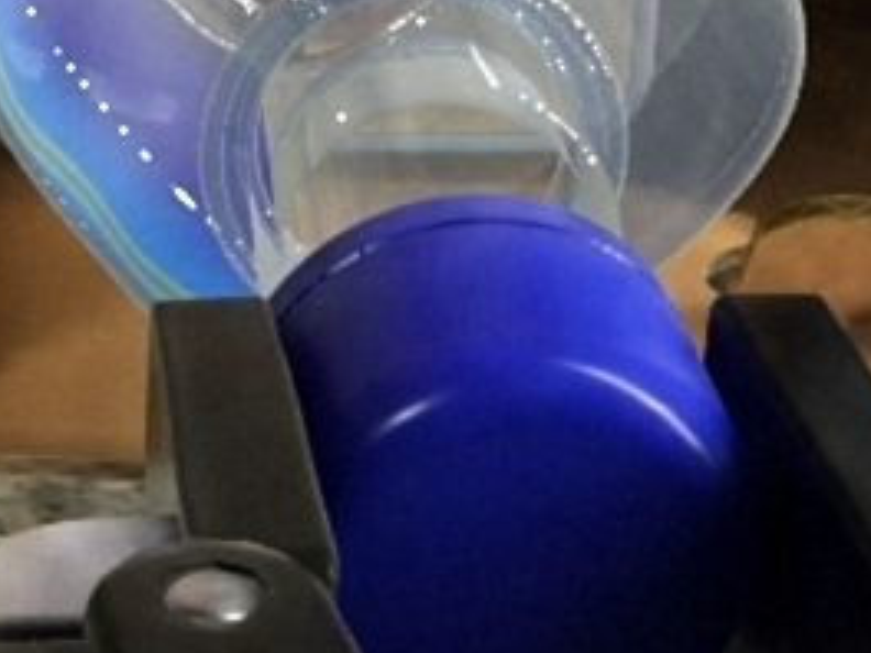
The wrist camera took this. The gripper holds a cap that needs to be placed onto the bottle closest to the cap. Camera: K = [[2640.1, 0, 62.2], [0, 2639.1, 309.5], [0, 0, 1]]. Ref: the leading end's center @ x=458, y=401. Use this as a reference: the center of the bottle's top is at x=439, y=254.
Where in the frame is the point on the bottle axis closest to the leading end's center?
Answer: x=455, y=316
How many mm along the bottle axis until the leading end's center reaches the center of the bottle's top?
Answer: 11 mm
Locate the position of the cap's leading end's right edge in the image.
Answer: x=686, y=339
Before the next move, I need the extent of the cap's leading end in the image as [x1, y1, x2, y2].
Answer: [229, 192, 689, 593]
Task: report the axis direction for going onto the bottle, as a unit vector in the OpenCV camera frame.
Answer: [0.04, -0.38, 0.92]
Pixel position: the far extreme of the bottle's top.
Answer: x=480, y=416
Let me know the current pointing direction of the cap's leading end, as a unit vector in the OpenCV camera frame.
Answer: [-0.03, -0.46, 0.89]
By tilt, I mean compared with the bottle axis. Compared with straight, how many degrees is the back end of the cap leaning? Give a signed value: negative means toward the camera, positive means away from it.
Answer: +6.2°
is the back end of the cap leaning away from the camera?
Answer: yes
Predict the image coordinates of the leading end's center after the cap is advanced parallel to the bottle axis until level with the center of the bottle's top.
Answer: x=442, y=335
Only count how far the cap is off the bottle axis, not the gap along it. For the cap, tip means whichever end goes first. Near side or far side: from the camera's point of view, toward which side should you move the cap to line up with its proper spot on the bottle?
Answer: Near side
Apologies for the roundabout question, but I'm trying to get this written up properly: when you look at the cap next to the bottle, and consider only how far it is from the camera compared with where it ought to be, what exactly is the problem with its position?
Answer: It's too far from the camera
